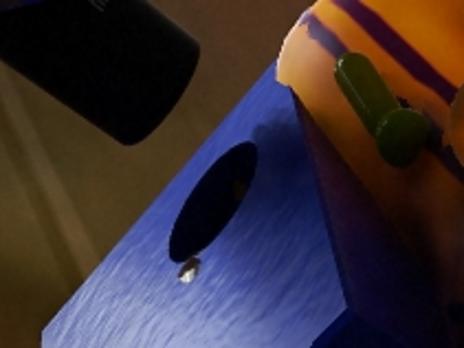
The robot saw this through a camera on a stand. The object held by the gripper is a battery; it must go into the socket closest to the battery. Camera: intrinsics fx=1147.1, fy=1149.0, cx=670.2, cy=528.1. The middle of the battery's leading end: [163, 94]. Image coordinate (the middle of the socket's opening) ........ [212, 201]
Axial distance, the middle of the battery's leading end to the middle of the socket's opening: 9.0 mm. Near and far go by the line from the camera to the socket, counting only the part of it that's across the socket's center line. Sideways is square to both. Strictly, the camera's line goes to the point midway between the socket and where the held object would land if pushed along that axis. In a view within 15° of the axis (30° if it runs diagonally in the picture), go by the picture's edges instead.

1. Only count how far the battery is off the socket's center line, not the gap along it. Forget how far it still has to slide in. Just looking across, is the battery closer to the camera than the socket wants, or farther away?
farther away
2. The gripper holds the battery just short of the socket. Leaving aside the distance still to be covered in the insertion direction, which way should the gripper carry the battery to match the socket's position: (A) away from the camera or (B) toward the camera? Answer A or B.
B
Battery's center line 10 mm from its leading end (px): [75, 29]
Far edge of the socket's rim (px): [194, 187]
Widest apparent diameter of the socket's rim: 143 px
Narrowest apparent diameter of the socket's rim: 48 px
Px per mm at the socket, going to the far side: 3.0
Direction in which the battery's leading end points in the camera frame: [0.60, 0.41, 0.69]
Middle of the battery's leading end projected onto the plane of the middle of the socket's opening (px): [234, 146]
